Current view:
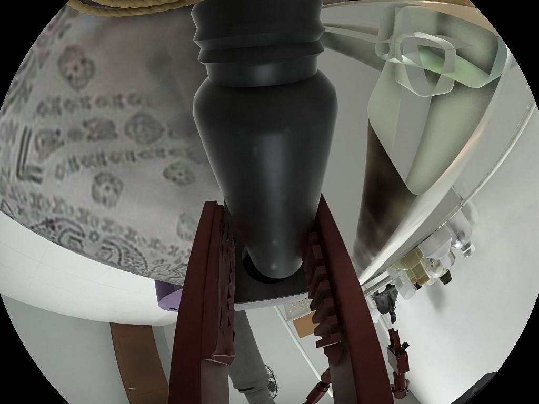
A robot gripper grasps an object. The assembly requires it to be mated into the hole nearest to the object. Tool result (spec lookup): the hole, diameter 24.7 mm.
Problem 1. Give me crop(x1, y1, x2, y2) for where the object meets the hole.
crop(140, 60, 420, 340)
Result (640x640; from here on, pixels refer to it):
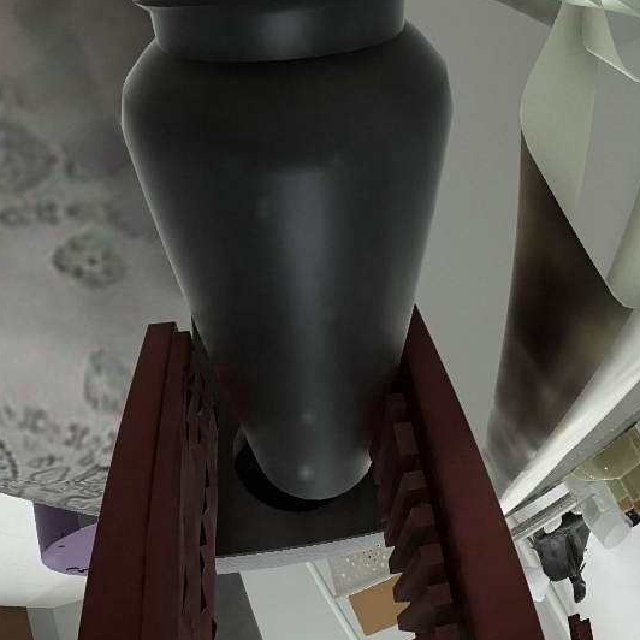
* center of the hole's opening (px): (294, 453)
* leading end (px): (315, 444)
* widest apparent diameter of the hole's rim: 122 px
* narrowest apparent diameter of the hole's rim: 110 px
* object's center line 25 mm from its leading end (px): (311, 386)
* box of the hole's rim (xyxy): [232, 400, 353, 511]
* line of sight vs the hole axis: 24°
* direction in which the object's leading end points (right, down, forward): [0.06, 0.57, 0.82]
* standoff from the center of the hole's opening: 0.0045 m
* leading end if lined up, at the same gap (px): (297, 444)
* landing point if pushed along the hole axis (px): (311, 453)
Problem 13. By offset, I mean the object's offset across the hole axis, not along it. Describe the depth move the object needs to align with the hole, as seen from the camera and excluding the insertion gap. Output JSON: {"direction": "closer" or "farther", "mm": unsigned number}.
{"direction": "closer", "mm": 1.4}
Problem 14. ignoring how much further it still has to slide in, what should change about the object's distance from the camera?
make it closer
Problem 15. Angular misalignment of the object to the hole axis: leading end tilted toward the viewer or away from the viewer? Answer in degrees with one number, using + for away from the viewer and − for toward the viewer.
+8
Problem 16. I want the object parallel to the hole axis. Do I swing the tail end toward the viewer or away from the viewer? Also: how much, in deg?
away, 8°
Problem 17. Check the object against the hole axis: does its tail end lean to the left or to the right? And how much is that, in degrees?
left, 9°
